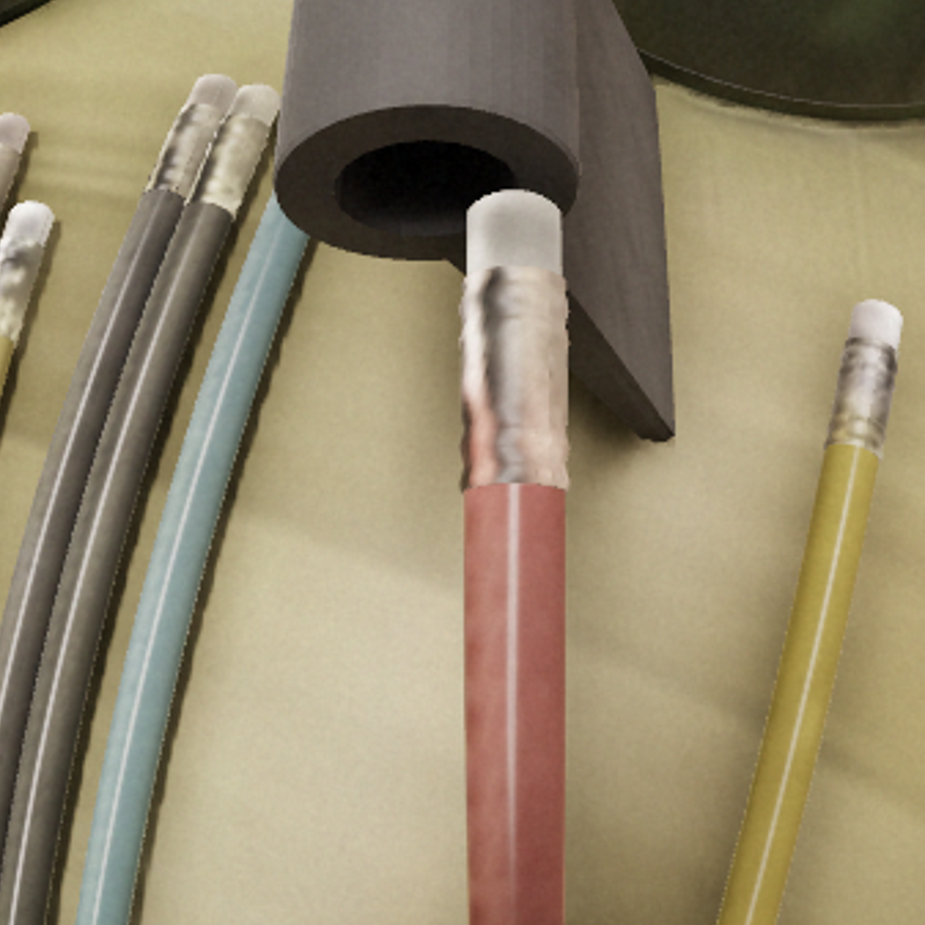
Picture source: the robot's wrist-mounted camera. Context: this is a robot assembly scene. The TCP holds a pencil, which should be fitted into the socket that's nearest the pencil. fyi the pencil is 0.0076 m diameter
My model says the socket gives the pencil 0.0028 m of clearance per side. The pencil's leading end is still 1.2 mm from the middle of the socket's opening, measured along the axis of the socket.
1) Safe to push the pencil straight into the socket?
No. Swing the pencil's rear end 6° toward the camera, pivoting on its leading end. Move the pencil 6.3 mm left. Then slide it straight in.

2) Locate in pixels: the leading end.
(514, 205)

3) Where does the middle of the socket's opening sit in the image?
(426, 191)

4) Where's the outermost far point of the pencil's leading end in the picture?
(512, 224)

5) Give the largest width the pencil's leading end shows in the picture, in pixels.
93 px

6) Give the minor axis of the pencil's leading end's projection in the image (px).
38 px

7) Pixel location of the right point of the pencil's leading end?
(560, 206)

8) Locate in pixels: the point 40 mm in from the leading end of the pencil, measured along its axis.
(515, 733)

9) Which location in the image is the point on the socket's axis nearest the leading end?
(425, 204)

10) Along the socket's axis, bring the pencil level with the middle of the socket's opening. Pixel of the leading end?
(513, 192)
